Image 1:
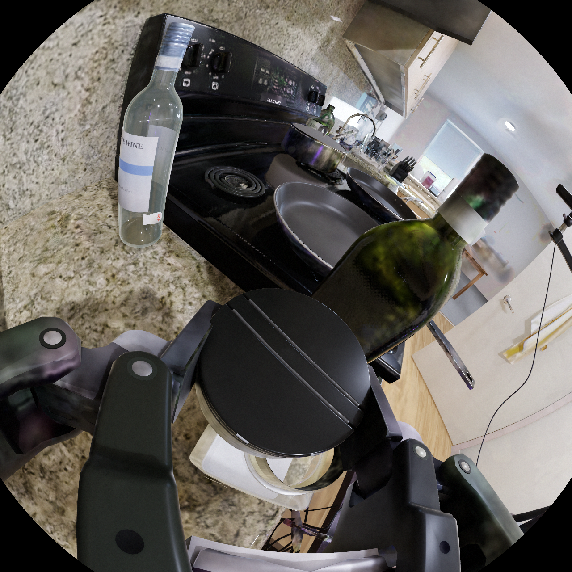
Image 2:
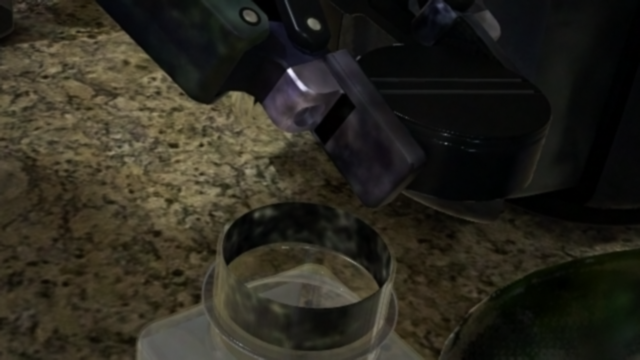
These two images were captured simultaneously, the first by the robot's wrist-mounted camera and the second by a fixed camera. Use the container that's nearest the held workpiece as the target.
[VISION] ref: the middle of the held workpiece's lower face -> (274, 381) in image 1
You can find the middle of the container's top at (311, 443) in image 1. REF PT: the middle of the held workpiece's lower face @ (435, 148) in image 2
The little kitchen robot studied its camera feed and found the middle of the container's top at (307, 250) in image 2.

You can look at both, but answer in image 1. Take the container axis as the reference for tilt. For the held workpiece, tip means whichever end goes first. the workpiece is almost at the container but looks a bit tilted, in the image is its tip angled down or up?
its tip is angled down.
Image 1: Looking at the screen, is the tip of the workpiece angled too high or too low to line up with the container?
Too low
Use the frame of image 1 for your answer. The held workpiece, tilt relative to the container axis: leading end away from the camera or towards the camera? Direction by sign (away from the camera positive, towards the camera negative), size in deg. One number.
2
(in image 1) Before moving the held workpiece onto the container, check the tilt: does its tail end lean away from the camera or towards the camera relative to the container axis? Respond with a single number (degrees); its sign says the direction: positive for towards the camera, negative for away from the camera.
2
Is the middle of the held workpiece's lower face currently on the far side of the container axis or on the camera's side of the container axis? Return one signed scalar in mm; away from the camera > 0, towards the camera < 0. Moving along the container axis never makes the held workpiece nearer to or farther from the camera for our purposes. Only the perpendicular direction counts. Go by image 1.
-22.0
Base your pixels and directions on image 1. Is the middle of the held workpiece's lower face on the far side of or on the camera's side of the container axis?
camera's side
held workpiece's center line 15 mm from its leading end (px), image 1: (290, 366)
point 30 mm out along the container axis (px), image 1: (351, 436)
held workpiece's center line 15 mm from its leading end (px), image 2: (448, 101)
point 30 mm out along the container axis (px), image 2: (320, 162)
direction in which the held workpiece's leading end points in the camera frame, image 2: [-0.17, 0.84, 0.51]
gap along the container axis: 28.1 mm
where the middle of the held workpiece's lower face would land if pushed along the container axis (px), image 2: (418, 227)
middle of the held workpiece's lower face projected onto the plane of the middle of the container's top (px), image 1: (250, 398)
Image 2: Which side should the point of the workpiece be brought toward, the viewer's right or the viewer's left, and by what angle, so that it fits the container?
The viewer's right, 2°
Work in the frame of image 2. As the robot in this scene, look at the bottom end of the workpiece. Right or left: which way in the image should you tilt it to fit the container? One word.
right
